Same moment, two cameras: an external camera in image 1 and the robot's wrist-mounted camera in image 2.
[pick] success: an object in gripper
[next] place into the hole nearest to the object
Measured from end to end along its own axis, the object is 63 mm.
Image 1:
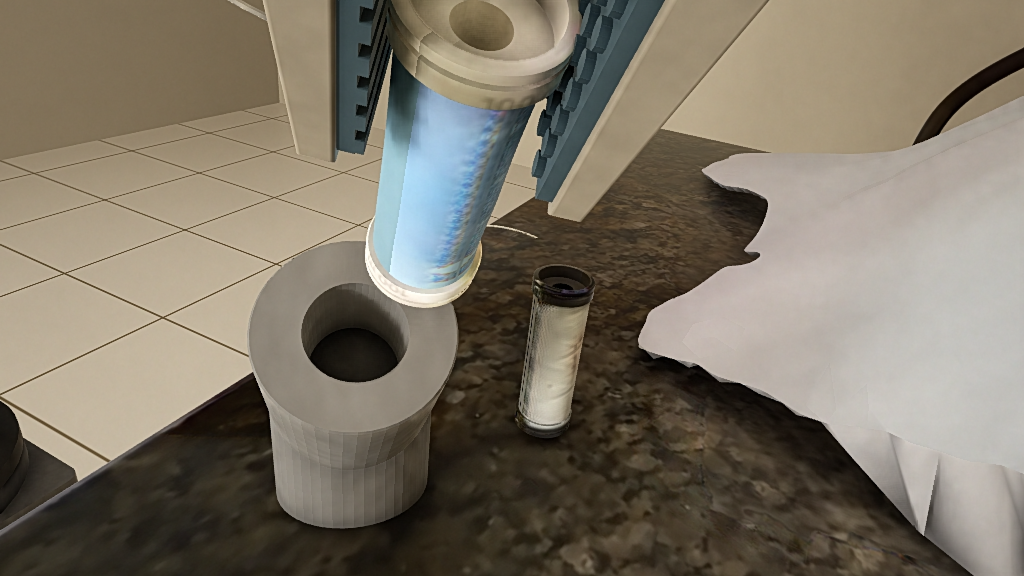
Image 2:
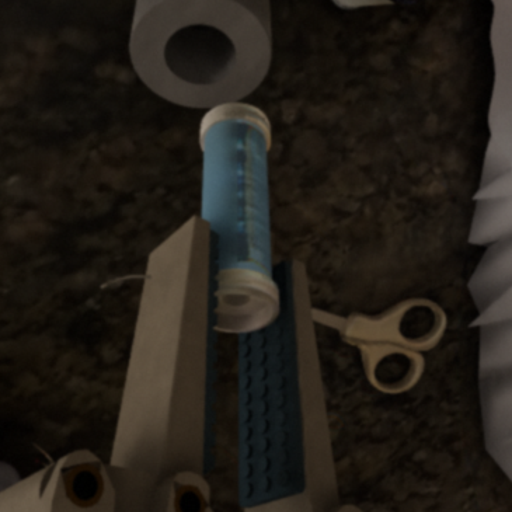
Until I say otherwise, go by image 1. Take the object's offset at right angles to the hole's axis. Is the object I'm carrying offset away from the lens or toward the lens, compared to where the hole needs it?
It's offset away from the lens.
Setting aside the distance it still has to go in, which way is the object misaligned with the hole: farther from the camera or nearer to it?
Farther
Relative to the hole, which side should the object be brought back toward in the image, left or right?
Left
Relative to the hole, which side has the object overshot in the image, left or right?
Right
